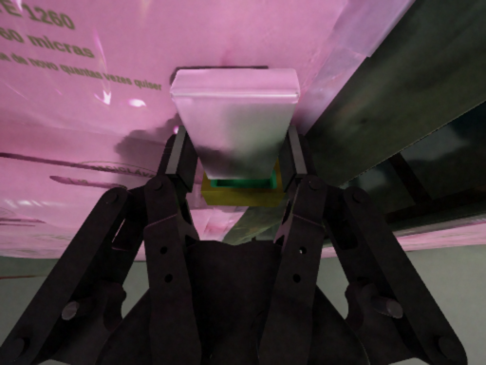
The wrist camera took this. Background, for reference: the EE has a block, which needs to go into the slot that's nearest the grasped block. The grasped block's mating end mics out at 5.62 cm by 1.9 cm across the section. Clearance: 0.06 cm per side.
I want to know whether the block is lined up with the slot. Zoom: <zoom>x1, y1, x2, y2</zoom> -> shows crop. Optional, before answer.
<zoom>140, 60, 360, 280</zoom>
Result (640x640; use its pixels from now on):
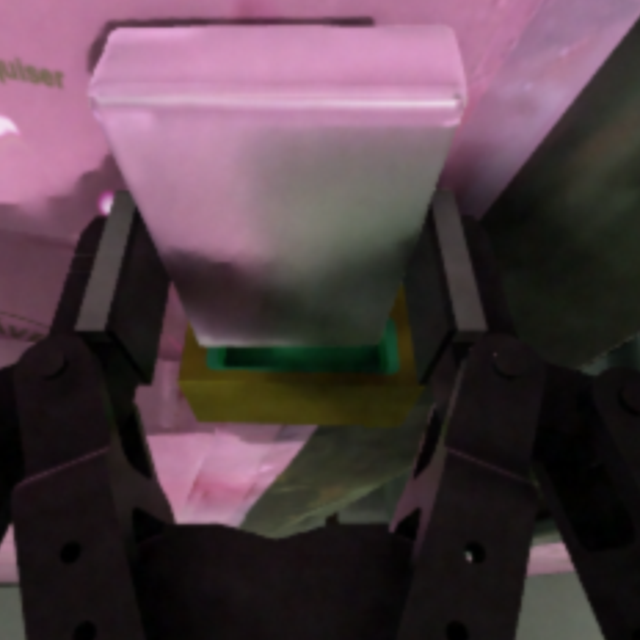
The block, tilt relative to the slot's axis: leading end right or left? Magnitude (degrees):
1 degree right
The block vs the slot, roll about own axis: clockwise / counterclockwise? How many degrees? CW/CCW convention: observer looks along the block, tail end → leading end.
1 degree counterclockwise
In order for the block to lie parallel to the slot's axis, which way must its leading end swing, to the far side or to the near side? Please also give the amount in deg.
4 degrees to the near side
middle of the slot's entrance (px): [303, 342]
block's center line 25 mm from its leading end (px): [287, 275]
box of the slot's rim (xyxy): [215, 316, 389, 370]
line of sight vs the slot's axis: 31 degrees
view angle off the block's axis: 30 degrees
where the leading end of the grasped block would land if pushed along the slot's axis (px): [289, 343]
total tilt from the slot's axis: 4 degrees
